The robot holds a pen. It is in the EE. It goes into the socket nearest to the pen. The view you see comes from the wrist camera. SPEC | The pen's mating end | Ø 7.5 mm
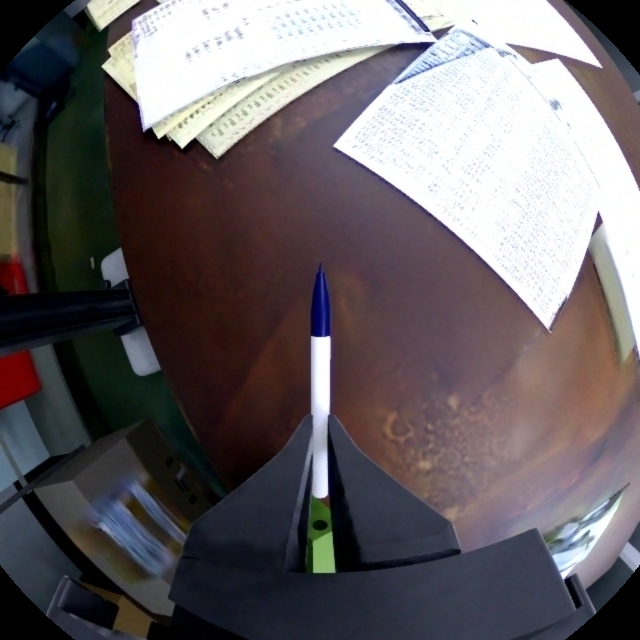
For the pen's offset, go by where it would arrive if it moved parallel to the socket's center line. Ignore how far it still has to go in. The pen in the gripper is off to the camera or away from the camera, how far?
To the camera, 1.6 mm.

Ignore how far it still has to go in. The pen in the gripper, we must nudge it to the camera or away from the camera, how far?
Away from the camera, 1.6 mm.

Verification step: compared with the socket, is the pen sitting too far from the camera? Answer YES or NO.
NO
